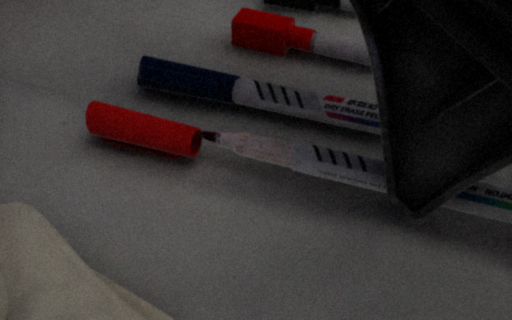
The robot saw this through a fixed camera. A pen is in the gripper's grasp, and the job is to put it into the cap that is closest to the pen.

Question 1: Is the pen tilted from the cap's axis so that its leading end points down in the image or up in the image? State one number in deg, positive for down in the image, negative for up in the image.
1

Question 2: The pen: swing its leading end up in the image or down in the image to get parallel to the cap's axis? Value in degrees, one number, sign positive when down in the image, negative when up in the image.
-1

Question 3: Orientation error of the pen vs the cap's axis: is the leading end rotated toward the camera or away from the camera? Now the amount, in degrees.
Away, 1 degree

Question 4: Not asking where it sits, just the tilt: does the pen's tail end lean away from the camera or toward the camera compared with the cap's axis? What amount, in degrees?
Toward, 1 degree

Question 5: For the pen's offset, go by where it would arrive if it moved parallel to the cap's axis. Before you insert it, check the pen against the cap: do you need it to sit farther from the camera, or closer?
Farther

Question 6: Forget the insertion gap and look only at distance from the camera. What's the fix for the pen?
Move it away from the camera.

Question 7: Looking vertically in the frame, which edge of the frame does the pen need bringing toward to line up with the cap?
The bottom edge
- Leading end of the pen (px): (199, 133)
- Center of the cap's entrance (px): (196, 143)
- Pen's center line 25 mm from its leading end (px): (265, 148)
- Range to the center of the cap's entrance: 39.0 cm
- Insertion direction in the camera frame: [-0.93, -0.23, 0.30]
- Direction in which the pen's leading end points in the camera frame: [-0.92, -0.22, 0.32]
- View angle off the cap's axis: 70 degrees
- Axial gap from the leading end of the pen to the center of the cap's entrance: 1.2 mm
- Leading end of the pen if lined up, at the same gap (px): (199, 143)
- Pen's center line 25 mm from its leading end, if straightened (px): (265, 150)
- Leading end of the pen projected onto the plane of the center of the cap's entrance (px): (196, 132)
